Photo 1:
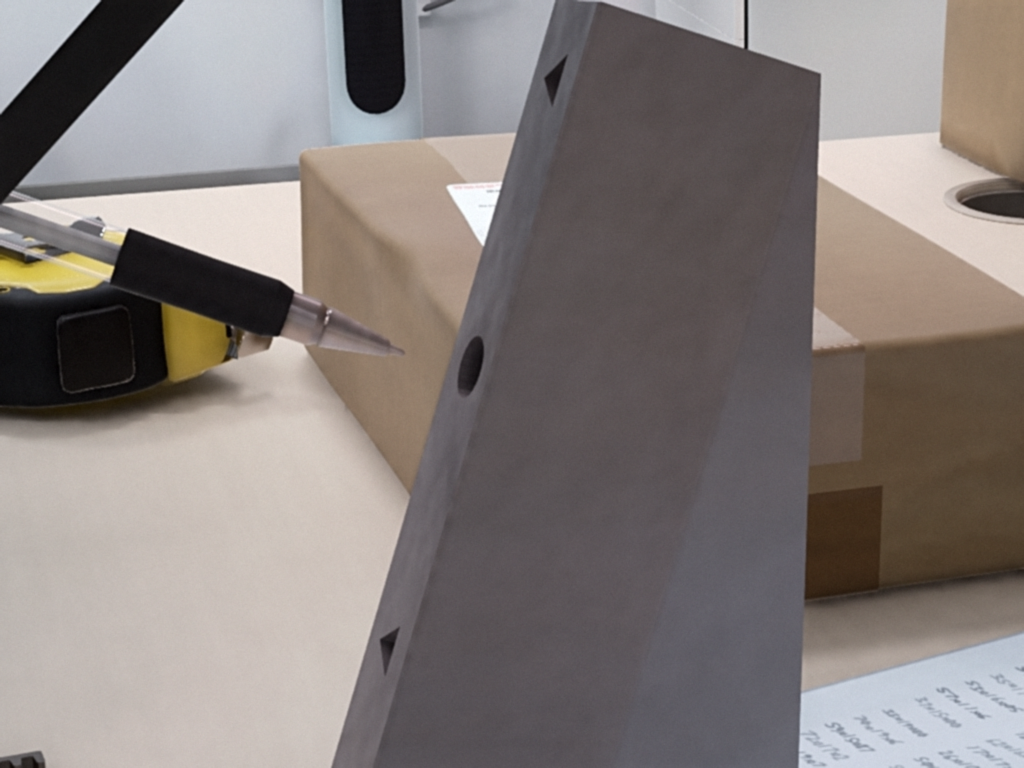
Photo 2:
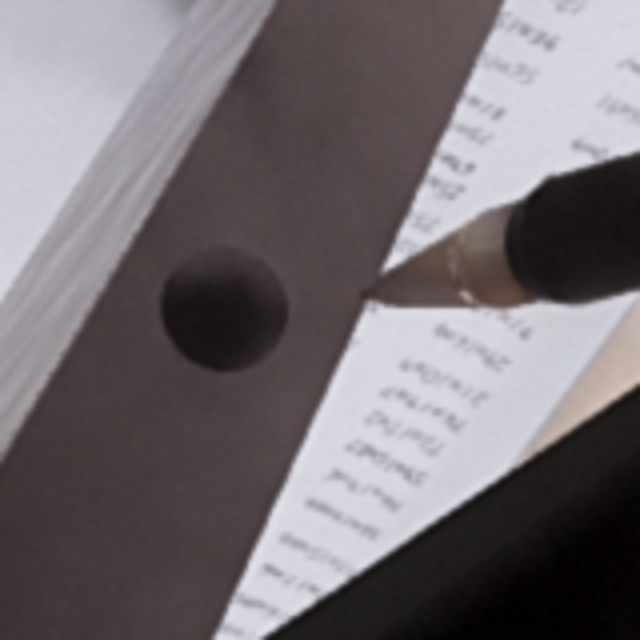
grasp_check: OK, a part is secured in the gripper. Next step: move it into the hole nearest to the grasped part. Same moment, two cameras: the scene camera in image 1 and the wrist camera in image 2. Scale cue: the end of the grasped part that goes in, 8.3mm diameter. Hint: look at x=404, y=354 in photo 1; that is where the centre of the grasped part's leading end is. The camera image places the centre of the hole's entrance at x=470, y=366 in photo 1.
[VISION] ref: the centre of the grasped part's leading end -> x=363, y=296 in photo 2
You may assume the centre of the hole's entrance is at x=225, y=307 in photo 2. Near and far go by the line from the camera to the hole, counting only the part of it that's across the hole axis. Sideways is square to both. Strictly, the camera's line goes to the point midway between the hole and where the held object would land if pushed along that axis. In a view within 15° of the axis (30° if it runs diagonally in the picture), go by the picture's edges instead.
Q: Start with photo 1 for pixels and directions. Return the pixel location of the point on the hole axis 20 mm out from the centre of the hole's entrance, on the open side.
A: x=365, y=339
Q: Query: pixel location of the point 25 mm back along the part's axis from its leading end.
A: x=270, y=308
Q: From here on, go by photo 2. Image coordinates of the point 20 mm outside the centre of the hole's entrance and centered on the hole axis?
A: x=341, y=223
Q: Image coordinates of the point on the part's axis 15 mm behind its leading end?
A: x=483, y=263
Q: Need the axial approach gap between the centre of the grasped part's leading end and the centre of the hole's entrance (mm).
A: 10 mm
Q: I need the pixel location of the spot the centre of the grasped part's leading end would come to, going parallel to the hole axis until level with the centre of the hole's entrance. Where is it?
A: x=305, y=334
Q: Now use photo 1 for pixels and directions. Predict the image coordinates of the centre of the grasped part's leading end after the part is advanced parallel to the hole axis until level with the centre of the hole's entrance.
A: x=455, y=367
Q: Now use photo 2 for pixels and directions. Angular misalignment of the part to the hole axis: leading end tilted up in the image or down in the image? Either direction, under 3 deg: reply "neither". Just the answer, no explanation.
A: Up
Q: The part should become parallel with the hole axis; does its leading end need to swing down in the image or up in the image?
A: Down
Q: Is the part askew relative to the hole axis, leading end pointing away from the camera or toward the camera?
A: Toward
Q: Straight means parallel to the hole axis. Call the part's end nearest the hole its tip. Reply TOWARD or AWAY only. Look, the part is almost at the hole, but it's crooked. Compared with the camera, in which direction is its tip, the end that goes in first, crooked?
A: TOWARD
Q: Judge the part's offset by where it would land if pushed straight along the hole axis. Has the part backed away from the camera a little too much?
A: Yes
